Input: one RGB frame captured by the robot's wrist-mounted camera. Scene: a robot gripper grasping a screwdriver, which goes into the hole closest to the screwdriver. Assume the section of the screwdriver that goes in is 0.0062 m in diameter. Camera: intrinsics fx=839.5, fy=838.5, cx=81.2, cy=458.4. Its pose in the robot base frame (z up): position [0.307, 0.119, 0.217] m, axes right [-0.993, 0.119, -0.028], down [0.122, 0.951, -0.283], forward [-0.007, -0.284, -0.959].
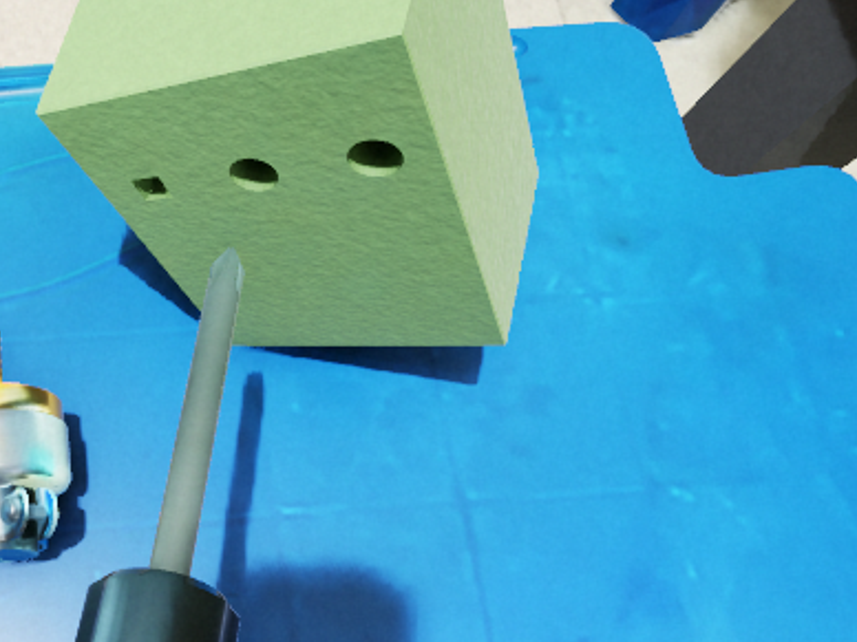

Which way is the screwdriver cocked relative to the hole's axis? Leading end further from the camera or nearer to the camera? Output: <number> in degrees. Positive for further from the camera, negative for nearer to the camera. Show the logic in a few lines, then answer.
If it were straight, the screwdriver would be seen about 59° from end-on
It's seen about 45° from end-on
Its rear end leans 59 - 45 = 14° nearer to the camera, so its leading end points further from the camera
Answer: 14
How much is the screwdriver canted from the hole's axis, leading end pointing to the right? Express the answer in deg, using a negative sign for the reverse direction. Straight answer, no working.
-4
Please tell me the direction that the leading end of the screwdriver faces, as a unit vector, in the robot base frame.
[-0.33, -0.91, -0.24]
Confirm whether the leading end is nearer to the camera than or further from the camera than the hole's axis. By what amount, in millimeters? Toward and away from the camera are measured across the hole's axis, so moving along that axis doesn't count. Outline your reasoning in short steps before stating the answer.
Leading end at (231, 249), hole at (253, 175)
Gap along the axis ≈ 21.8 mm
Pushed straight in, it lands at (260, 152)
Its miss has a component of 23.7 px nearer to the camera
Scale that way ≈ 3.3 px/mm
Offset = 23.7 / 3.3 = 7.2 mm
Answer: nearer, 7.2 mm
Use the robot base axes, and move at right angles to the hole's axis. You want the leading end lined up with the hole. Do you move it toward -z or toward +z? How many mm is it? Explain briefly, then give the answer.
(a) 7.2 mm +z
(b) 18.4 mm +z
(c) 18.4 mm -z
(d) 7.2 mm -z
Move to the right ≈ -0.1 mm, along [-0.91, 0.41, -0.01]
Move further from the camera ≈ 7.2 mm, along [0.01, 0.00, -1.00]
z: -0.1 × -0.01 + 7.2 × -1.0 = -7.2 mm
Answer: d
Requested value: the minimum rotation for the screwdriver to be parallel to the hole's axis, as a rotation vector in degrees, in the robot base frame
[-12, 6, -4]
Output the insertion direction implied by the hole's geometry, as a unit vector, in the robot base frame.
[-0.41, -0.91, 0.00]
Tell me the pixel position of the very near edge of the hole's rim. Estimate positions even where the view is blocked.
(258, 159)
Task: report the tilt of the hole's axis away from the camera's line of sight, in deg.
54 degrees
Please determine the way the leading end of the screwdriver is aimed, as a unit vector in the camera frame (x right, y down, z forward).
[0.23, -0.84, 0.49]
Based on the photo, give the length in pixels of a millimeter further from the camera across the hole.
3.2
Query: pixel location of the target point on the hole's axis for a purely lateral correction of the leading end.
(225, 269)
